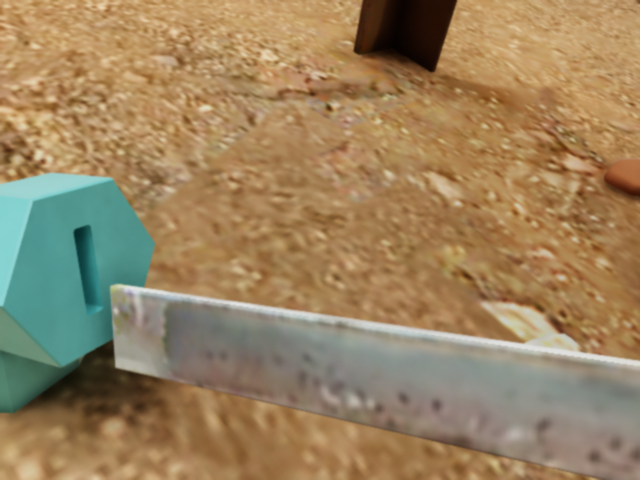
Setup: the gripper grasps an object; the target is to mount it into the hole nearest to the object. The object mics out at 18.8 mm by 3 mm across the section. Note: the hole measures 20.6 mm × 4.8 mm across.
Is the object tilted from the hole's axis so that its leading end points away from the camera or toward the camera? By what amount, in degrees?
0 degrees
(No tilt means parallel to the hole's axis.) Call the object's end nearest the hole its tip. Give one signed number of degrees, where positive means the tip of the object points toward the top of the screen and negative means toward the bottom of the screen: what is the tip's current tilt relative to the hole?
-2
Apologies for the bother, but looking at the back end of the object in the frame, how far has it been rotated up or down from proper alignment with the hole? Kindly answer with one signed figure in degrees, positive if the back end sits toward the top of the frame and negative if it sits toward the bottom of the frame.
+2°
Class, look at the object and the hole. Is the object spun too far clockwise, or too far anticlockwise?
clockwise
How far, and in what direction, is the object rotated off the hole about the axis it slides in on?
7 degrees clockwise
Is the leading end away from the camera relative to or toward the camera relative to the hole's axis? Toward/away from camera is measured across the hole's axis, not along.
away
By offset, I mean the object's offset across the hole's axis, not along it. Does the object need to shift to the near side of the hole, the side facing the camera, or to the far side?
near
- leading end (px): [116, 326]
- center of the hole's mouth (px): [88, 270]
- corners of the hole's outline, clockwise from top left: [72, 229], [90, 223], [103, 308], [87, 316]
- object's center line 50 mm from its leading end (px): [316, 363]
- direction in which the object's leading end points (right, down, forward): [-0.89, -0.08, 0.45]
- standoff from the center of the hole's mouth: 8.5 mm
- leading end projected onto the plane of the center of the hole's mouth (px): [89, 319]
